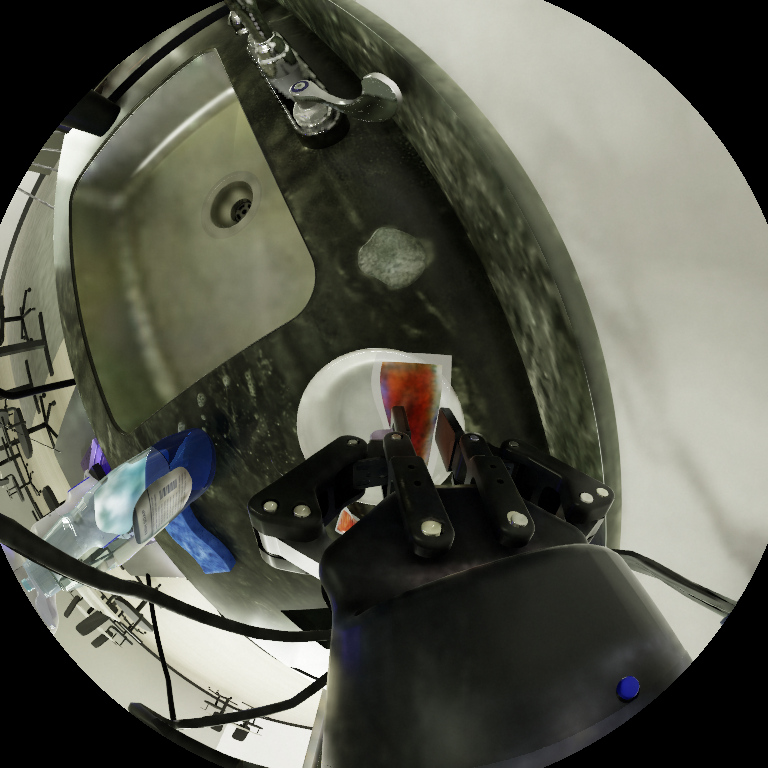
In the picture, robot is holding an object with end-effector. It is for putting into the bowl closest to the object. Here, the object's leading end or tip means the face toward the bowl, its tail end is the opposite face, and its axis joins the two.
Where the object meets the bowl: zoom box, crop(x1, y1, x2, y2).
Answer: crop(200, 250, 600, 650)
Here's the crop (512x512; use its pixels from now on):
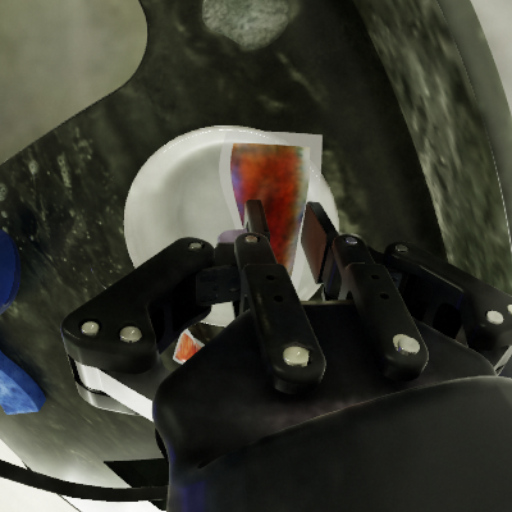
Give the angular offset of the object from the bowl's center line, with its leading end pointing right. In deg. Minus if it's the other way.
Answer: -7
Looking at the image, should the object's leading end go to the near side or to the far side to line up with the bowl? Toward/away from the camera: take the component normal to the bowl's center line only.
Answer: Far side
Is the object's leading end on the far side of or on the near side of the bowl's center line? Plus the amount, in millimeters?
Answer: 15 mm to the near side
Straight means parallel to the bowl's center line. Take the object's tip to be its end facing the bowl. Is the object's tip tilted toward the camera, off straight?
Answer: Yes.
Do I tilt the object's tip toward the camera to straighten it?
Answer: No.
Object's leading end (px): (261, 227)
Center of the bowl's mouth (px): (228, 237)
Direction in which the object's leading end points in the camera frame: [-0.03, -0.26, 0.96]
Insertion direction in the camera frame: [0.09, -0.21, 0.97]
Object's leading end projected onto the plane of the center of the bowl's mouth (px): (261, 217)
